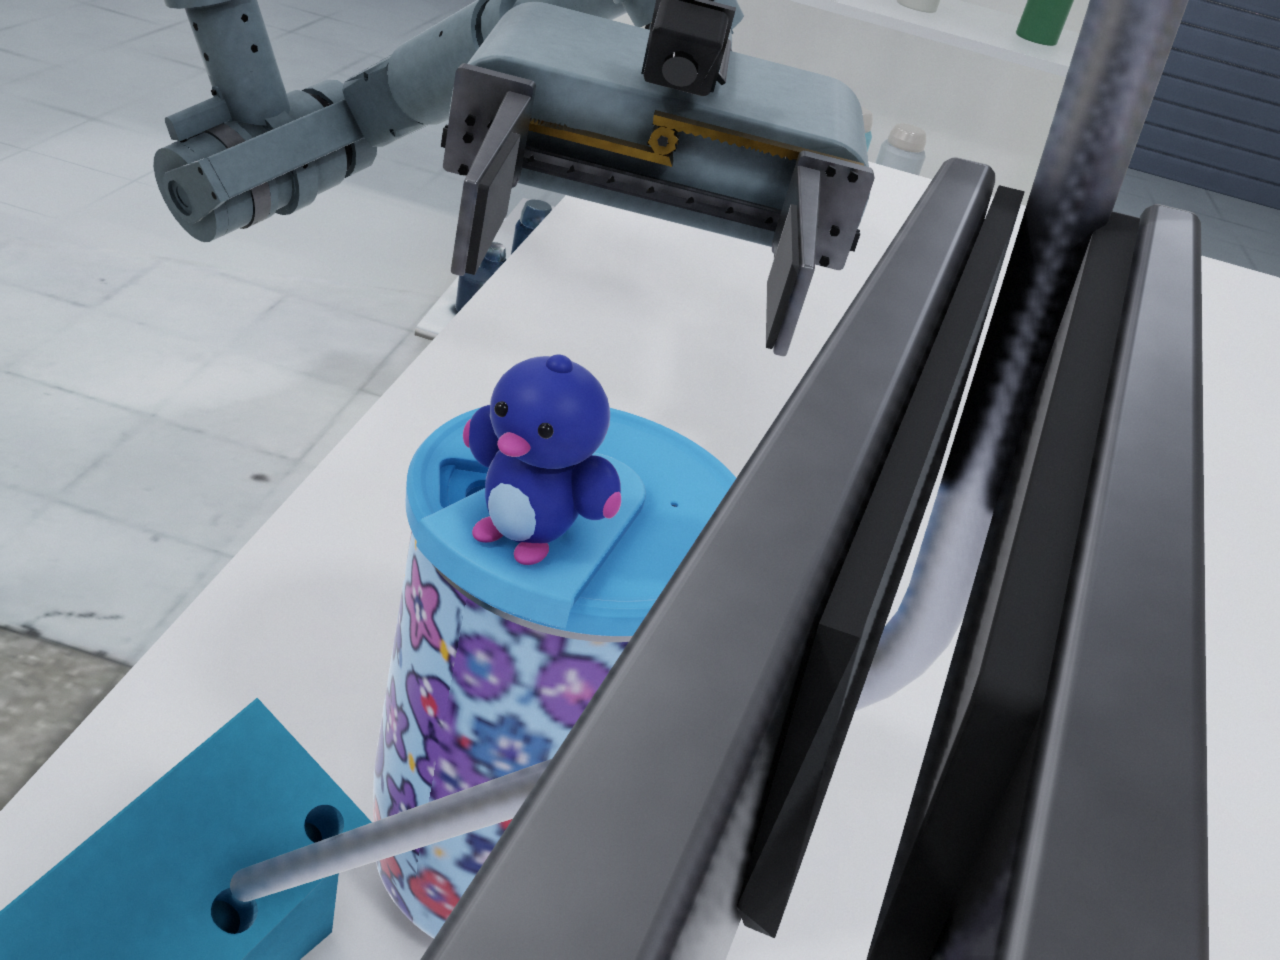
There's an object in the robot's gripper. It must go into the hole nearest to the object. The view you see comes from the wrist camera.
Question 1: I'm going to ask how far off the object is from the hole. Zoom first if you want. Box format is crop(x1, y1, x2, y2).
crop(150, 780, 330, 960)
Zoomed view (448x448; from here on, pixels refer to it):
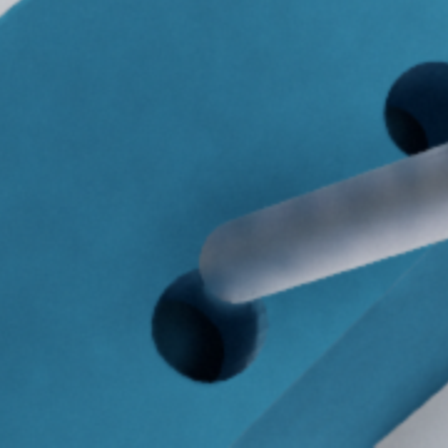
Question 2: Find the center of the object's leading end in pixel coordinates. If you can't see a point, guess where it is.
(236, 261)
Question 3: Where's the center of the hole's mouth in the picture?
(210, 324)
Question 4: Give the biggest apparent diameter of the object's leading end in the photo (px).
83
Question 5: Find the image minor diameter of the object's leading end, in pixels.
76
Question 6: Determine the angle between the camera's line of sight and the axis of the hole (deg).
11
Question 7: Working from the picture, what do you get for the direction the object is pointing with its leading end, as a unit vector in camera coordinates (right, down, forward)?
[-0.63, 0.40, 0.67]
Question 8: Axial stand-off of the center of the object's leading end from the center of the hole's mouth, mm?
Can't tell exactly from nearly end-on: probably 21 to 49 mm. A look from the side would settle it.
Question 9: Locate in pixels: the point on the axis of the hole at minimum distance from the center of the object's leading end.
(266, 283)
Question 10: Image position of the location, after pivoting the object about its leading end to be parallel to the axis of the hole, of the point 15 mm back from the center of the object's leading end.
(274, 232)
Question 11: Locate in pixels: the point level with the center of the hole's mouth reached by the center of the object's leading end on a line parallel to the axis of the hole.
(183, 304)
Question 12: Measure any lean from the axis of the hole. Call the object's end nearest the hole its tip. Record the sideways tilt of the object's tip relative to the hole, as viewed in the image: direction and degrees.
Left, 13°
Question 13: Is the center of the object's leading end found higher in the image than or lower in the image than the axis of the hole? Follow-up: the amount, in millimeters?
1.4 mm higher
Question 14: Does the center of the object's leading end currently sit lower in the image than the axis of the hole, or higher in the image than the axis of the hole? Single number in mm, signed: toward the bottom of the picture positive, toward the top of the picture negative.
-1.4
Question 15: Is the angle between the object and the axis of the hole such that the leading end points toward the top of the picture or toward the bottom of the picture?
Down
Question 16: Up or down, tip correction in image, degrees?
Up 3°
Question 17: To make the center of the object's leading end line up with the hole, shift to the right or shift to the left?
Right
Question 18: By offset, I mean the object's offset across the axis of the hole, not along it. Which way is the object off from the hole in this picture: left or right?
left
